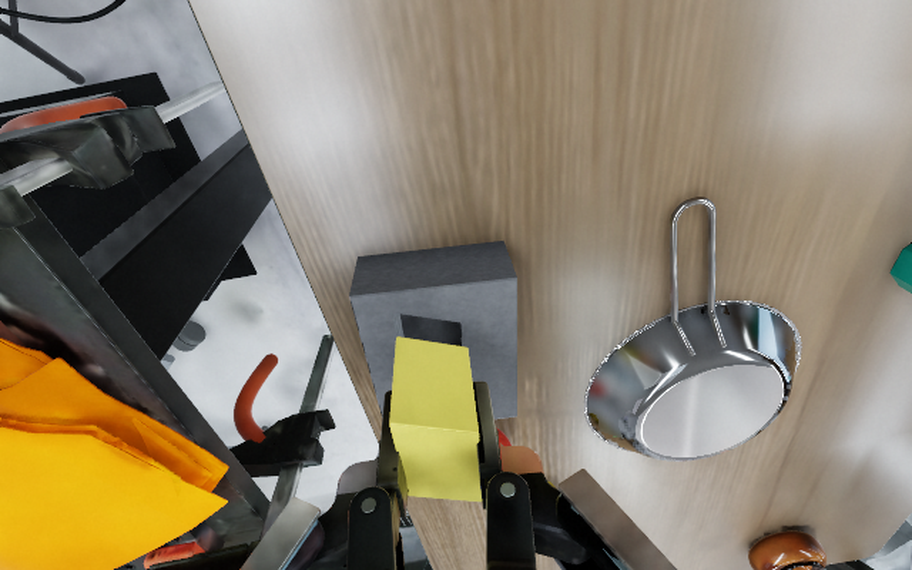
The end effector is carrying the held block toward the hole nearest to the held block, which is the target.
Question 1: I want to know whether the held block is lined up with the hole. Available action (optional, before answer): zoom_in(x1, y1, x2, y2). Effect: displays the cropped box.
zoom_in(310, 220, 590, 500)
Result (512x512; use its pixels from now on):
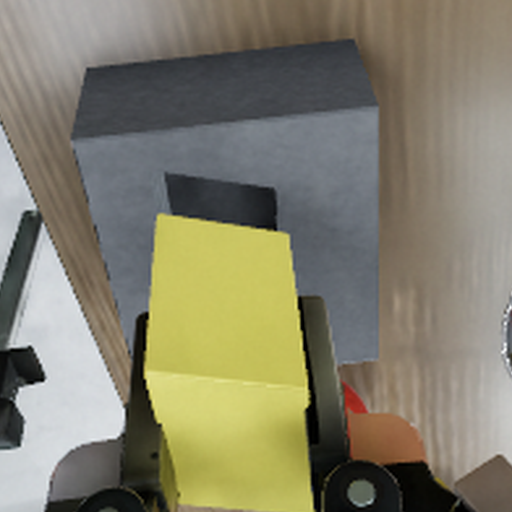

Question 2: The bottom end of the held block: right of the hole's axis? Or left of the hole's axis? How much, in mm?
right, 2 mm

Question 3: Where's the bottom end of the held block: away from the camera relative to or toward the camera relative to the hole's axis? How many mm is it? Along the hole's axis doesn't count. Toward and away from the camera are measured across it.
toward, 8 mm
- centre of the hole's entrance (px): (222, 243)
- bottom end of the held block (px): (233, 288)
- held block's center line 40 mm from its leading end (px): (239, 450)
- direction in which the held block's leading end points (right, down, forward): [-0.06, -0.55, 0.83]
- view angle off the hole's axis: 43°
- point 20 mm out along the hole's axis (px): (225, 302)
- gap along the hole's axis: 24 mm
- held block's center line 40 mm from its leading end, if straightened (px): (242, 450)
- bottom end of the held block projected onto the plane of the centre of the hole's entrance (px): (228, 218)
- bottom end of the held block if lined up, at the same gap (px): (225, 313)
